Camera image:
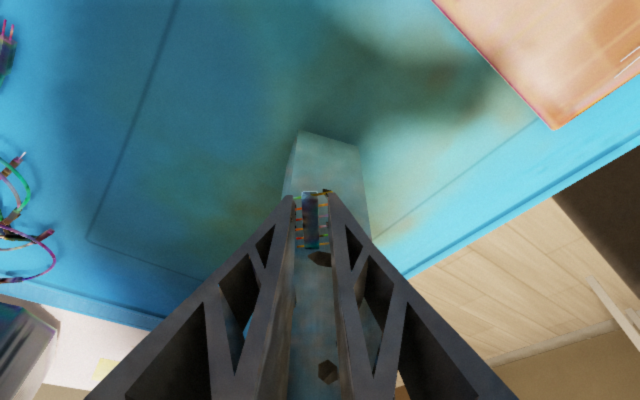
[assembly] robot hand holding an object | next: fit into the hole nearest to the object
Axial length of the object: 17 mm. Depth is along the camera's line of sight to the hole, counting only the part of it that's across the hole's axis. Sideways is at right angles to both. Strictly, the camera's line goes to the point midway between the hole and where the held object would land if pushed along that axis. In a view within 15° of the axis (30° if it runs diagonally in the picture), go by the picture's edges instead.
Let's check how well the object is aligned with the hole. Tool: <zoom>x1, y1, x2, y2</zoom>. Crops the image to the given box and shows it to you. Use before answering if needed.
<zoom>270, 150, 400, 280</zoom>
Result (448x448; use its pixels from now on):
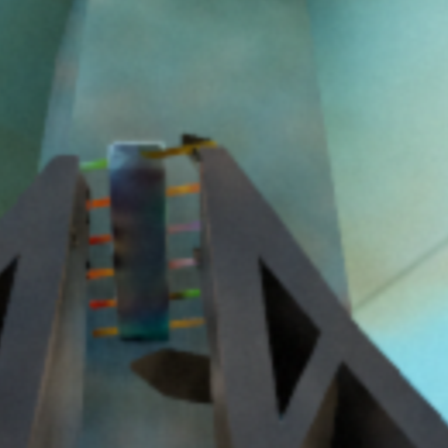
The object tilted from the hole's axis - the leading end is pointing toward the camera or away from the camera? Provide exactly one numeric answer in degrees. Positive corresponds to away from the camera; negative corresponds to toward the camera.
7
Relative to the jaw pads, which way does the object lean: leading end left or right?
Left
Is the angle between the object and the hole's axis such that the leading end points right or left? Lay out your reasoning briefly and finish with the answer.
Leading end at [153, 335]
10 mm back along its center line: [151, 233]
If it were straight, that would be at [201, 239]
The difference has a component of 46.2 px left
At about 16.2 px/mm, that's 46.2 / 16.2 = 2.9 mm
Its rear end leans asin(2.9 / 10) = 17° that way, so its leading end points right
=> Right
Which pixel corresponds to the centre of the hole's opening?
[198, 378]
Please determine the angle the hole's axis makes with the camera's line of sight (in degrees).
40°
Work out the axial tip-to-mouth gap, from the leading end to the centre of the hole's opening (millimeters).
3.0 mm
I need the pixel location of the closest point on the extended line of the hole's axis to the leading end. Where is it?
[212, 353]
